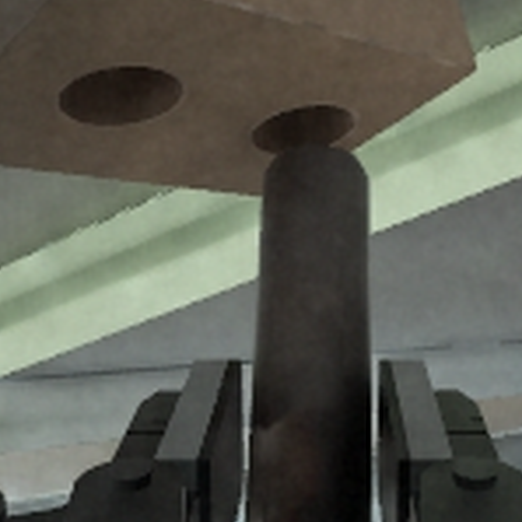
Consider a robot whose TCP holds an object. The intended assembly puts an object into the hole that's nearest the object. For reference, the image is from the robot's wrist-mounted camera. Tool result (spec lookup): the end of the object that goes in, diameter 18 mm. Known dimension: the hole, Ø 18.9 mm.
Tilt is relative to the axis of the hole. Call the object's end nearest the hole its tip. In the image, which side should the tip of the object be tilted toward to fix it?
Left
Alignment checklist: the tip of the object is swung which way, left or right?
right
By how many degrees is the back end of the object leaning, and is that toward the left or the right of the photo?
12°, toward the left.
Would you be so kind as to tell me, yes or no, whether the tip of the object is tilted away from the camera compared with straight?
Yes
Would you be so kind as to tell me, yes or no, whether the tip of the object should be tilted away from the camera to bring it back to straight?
No
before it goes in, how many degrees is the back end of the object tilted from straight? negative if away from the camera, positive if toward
+4°
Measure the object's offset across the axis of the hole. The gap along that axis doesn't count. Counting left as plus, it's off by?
-1.0 mm
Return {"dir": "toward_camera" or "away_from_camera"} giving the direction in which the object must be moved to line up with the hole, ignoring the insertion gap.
{"dir": "away_from_camera"}
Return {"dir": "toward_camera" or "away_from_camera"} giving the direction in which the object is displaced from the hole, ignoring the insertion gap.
{"dir": "toward_camera"}
